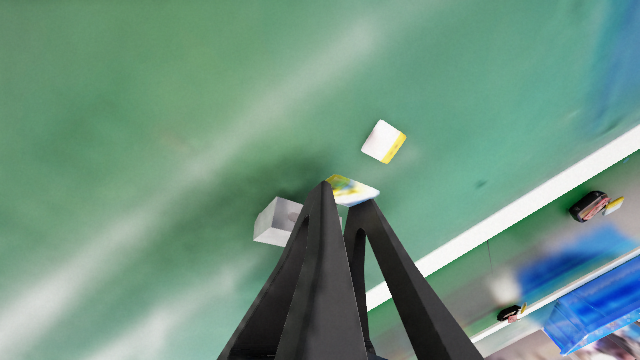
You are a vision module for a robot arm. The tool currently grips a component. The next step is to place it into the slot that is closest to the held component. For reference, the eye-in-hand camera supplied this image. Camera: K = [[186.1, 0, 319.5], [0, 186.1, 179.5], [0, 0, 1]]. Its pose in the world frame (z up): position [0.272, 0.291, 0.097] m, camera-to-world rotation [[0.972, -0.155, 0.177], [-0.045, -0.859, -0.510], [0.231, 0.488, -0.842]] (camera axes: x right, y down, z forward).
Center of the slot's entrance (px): (308, 221)
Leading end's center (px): (331, 199)
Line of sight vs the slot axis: 33°
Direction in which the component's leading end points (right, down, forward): [-0.49, 0.37, 0.79]
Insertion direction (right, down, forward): [-0.53, 0.44, 0.73]
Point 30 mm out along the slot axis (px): (341, 202)
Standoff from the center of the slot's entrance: 20.5 mm
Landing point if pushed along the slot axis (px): (311, 211)
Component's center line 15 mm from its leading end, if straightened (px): (350, 187)

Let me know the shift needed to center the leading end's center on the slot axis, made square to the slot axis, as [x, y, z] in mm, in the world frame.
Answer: [-2.5, -2.1, 5.0]

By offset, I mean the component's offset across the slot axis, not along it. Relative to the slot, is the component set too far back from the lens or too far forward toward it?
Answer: Too far back from the lens, 4.6 mm.

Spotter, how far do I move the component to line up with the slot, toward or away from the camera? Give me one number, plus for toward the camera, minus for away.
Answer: +4.6 mm

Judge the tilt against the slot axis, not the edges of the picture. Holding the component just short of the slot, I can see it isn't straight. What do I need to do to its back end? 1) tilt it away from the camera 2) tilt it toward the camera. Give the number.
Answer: 1

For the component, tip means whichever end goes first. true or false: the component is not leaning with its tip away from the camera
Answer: false

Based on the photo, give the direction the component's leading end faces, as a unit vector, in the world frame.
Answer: [-0.39, -0.70, -0.60]
